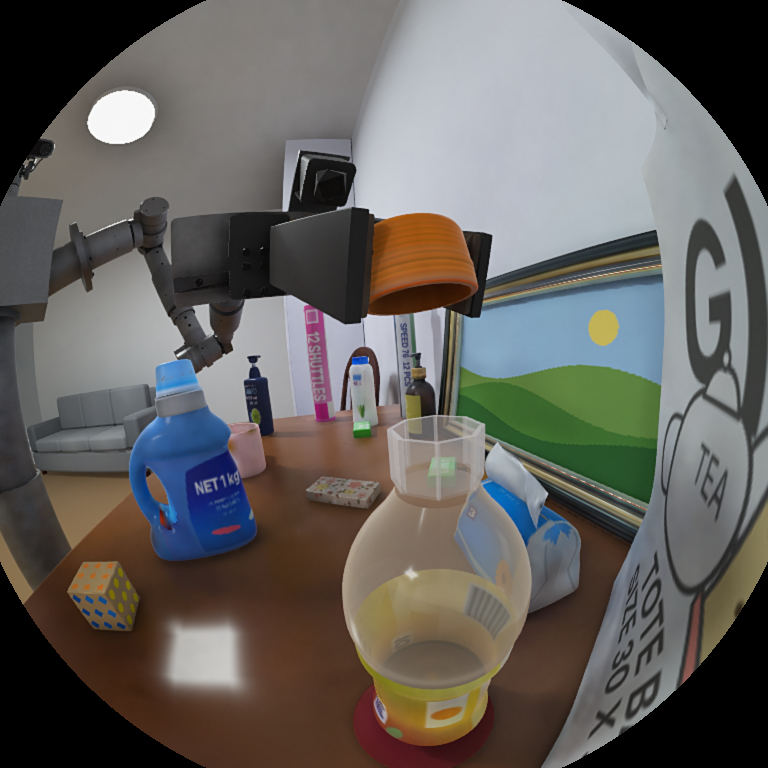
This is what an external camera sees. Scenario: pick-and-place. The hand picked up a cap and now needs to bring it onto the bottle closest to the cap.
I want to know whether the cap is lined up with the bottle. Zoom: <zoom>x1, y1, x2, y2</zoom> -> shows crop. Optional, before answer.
<zoom>270, 140, 590, 460</zoom>
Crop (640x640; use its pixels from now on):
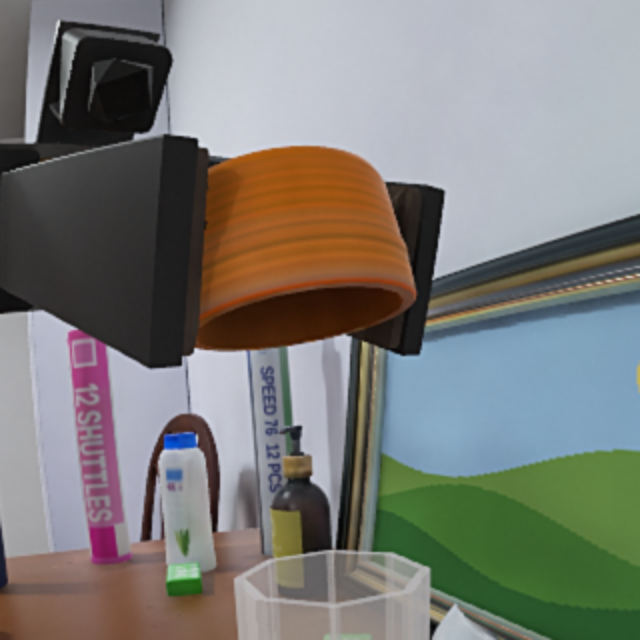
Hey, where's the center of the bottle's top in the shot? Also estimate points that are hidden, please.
(332, 574)
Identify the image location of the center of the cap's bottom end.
(299, 321)
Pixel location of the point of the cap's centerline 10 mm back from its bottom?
(285, 252)
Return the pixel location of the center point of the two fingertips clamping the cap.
(315, 260)
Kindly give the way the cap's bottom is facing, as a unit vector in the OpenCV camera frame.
[0.17, 0.99, 0.03]
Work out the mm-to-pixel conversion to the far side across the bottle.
2.1
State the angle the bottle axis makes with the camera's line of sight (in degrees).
73.4 degrees
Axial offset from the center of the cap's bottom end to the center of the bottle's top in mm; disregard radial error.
34 mm
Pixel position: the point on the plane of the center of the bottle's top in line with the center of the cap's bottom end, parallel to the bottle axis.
(316, 570)
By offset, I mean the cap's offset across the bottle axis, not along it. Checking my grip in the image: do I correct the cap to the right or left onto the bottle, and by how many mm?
Right, 2 mm
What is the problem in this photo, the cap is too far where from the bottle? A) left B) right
A
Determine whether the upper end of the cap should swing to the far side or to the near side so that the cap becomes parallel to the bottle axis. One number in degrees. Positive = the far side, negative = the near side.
-5.1
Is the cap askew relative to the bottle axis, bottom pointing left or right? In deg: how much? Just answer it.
right, 6.2 degrees
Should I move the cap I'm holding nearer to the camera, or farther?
I should move it nearer.
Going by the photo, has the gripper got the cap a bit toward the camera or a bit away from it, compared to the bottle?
A bit away from the camera, 2 mm.
